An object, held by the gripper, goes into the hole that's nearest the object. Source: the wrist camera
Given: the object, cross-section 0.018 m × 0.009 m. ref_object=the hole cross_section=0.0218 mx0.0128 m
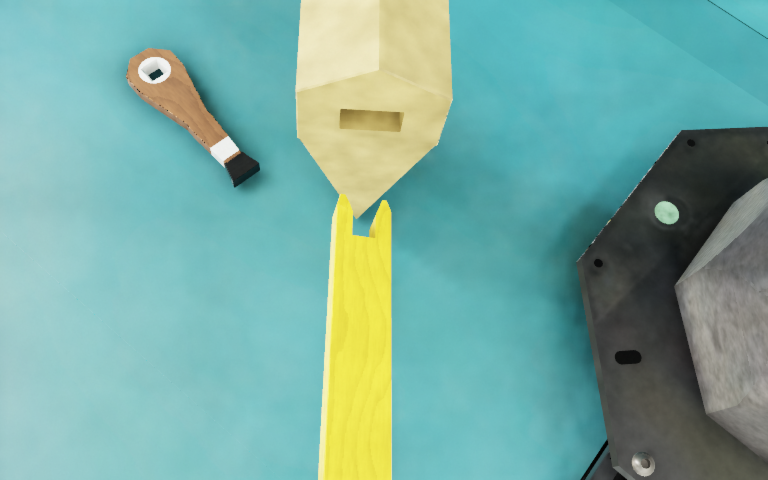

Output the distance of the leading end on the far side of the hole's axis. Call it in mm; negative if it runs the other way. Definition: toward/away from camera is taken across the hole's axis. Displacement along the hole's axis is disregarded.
2.2

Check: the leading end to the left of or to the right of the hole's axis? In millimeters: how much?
left, 2.8 mm

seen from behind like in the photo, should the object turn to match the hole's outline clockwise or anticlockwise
anticlockwise

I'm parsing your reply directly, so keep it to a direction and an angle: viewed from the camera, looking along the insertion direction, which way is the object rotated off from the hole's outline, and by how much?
clockwise 8°

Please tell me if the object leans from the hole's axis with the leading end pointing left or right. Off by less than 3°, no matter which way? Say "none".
none

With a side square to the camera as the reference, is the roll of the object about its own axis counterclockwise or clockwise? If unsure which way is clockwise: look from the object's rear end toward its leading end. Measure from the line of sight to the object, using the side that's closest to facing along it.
clockwise

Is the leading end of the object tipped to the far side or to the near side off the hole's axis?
far side

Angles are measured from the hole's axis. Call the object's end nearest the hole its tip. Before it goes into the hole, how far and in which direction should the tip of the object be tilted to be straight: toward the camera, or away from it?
11° toward the camera
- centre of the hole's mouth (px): (371, 120)
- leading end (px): (361, 202)
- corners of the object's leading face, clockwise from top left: (339, 192), (388, 199), (382, 212), (335, 205)
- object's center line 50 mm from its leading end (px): (358, 339)
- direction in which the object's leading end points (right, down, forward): [0.00, -0.84, 0.55]
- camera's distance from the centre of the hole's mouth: 24.6 cm
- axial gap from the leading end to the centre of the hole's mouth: 30.3 mm
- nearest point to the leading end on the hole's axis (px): (370, 199)
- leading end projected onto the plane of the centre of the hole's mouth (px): (363, 124)
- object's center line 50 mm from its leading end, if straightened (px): (359, 350)
